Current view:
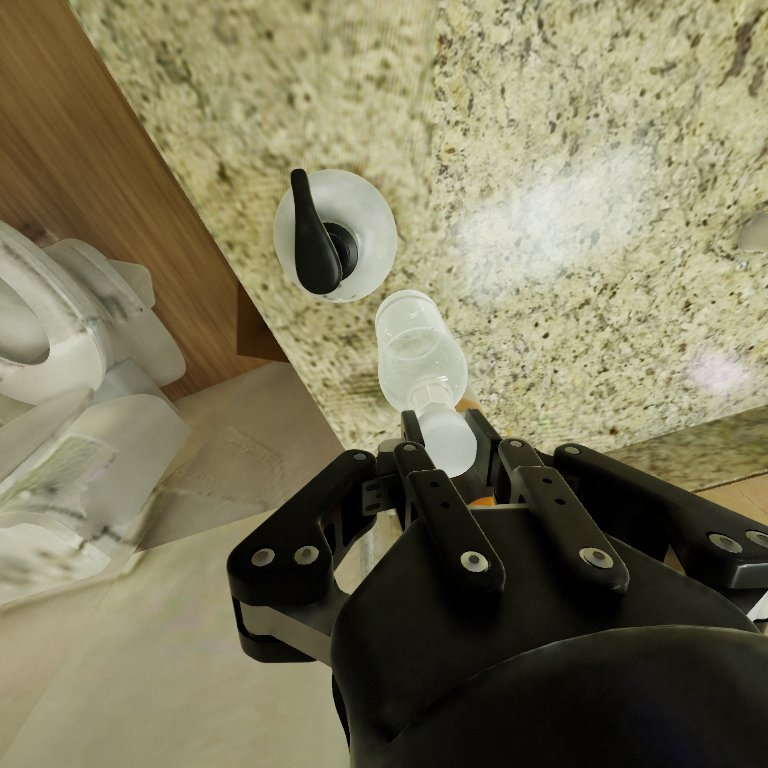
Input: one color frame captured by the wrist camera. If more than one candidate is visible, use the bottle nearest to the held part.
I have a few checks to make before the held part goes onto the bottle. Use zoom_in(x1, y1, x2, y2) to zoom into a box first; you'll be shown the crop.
zoom_in(370, 360, 500, 490)
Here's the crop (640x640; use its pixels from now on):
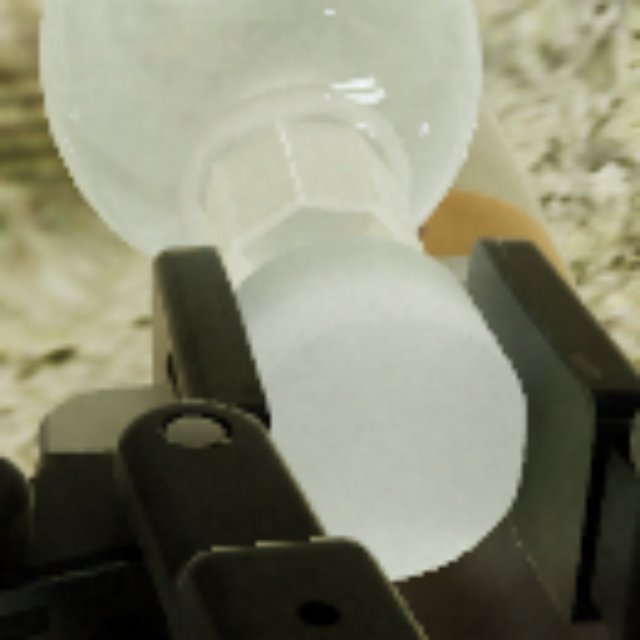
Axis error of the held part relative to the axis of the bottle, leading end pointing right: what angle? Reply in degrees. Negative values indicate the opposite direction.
-4
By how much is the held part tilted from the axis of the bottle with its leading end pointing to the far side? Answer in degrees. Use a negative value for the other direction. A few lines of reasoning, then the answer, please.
Leading end at (343, 363)
10 mm back along its center line: (364, 410)
If it were straight, that would be at (362, 429)
The difference has a component of 16.0 px to the near side
At about 7.66 px/mm, that's 16.0 / 7.66 = 2.1 mm
Its rear end leans asin(2.1 / 10) = 12° that way, so its leading end points to the far side
Answer: 12
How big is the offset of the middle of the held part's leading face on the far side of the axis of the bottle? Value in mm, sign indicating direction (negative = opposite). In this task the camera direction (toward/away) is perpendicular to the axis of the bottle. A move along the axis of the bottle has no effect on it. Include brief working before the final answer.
Leading end at (343, 363), bottle at (321, 281)
Gap along the axis ≈ 16.4 mm
Pushed straight on, it lands at (315, 269)
Its miss has a component of 13.0 px to the near side
Scale that way ≈ 7.09 px/mm
Offset = 13.0 / 7.09 = 1.8 mm
Answer: -1.8
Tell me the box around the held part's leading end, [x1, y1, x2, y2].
[204, 233, 482, 487]
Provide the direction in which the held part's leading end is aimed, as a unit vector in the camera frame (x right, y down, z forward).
[-0.04, -0.32, 0.95]
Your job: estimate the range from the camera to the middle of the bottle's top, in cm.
18.5 cm
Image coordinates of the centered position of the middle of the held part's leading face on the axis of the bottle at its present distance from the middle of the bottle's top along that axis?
(349, 376)
